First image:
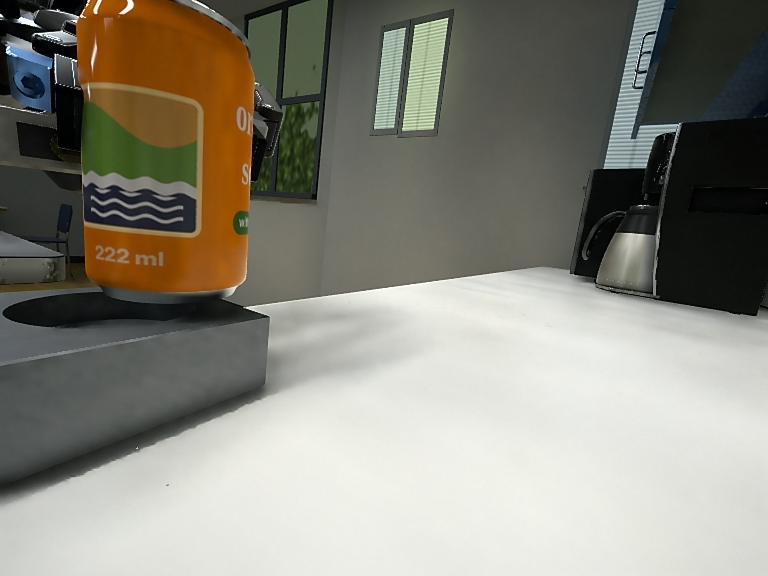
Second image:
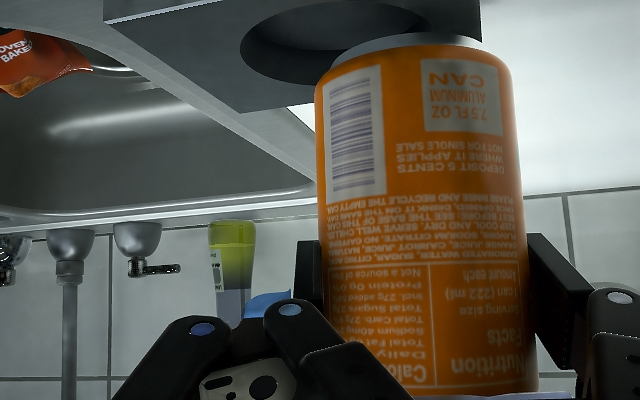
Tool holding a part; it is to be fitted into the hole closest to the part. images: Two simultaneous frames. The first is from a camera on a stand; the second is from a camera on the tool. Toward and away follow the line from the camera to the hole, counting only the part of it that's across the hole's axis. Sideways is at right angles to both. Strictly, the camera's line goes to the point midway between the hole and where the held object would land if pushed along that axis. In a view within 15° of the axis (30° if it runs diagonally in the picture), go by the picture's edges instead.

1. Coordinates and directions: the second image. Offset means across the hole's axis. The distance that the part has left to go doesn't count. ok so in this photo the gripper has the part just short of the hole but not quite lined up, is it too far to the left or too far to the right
too far to the right

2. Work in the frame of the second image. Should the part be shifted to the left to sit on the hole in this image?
Yes

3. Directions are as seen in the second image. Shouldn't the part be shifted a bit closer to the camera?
Yes

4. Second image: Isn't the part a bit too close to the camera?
No

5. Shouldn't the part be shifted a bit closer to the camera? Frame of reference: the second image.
Yes
